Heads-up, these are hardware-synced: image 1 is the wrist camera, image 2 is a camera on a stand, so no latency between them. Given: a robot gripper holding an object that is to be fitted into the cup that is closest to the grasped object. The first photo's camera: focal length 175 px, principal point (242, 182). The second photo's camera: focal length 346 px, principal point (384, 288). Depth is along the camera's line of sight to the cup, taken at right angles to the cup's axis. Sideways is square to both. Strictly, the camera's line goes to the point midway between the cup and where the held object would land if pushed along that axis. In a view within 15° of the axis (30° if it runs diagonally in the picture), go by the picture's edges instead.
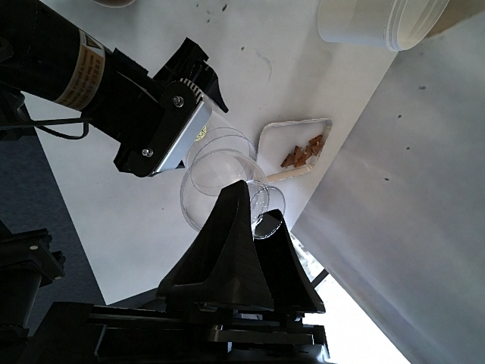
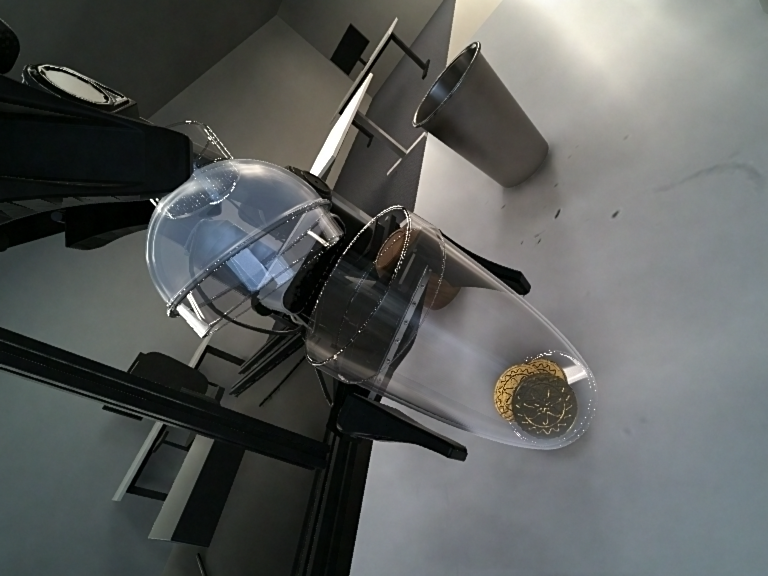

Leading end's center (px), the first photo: (218, 190)
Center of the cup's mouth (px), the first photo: (226, 168)
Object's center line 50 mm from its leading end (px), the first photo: (246, 203)
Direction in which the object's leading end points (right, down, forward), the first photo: [-0.58, -0.18, 0.79]
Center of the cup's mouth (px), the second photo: (351, 281)
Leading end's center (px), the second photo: (277, 284)
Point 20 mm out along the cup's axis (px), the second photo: (315, 259)
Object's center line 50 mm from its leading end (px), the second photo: (207, 196)
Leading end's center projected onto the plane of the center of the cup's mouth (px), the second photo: (326, 310)
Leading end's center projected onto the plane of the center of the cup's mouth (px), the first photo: (209, 175)
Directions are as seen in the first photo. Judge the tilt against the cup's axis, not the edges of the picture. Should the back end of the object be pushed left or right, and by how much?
Left, 18°
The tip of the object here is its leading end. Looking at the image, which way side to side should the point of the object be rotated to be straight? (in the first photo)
Right
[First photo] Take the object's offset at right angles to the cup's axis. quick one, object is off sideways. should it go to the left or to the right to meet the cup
to the right
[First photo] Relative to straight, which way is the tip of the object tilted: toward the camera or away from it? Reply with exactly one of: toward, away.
away
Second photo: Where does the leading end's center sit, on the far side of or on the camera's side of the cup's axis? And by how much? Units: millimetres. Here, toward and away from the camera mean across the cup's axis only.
Far side, 11 mm
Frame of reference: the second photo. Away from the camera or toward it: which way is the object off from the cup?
away
